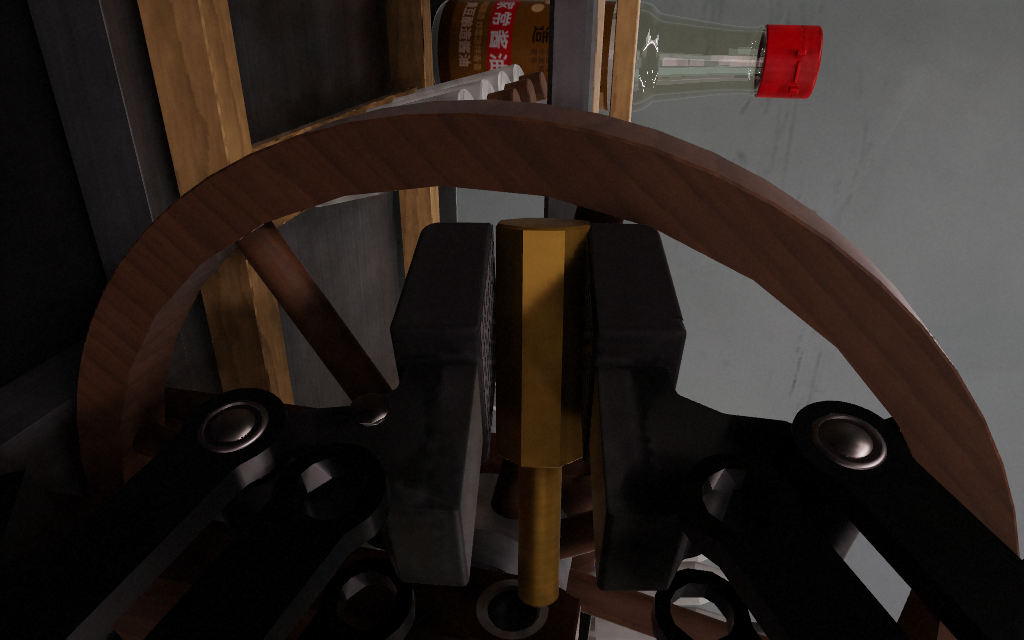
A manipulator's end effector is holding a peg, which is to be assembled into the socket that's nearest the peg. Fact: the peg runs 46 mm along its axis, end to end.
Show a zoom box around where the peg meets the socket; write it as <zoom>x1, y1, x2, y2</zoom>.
<zoom>370, 320, 690, 640</zoom>
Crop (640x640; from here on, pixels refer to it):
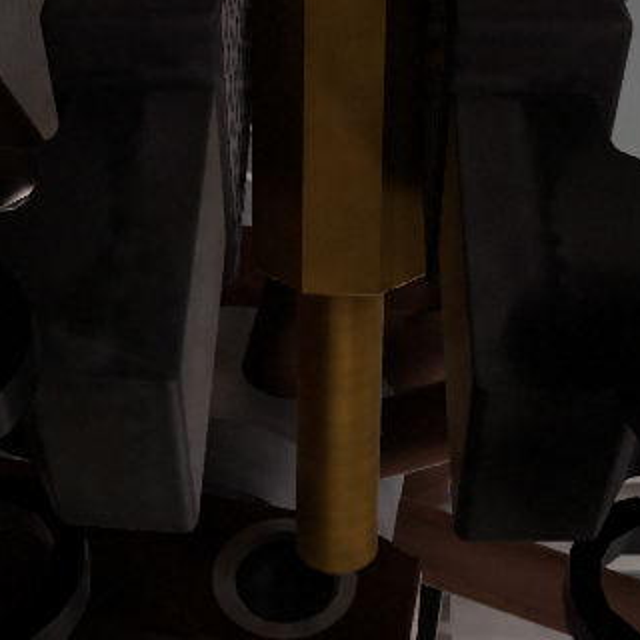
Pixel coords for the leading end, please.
(336, 558)
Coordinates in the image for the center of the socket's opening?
(284, 577)
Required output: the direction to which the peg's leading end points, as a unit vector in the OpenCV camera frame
[0.00, 0.97, 0.25]
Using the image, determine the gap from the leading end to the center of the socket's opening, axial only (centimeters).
0.2
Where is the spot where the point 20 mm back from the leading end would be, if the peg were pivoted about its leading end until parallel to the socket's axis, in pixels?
(334, 297)
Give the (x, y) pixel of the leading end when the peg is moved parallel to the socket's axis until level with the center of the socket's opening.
(336, 580)
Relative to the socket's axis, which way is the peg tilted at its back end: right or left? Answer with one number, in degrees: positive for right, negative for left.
1
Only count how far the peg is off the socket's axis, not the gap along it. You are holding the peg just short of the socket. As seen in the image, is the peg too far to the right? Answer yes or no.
Yes
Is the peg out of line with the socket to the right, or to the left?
right
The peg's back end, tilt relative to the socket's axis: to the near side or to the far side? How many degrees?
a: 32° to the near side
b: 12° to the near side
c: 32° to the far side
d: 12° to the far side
d
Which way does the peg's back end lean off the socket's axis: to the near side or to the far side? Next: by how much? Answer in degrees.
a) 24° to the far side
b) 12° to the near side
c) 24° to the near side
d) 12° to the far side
d
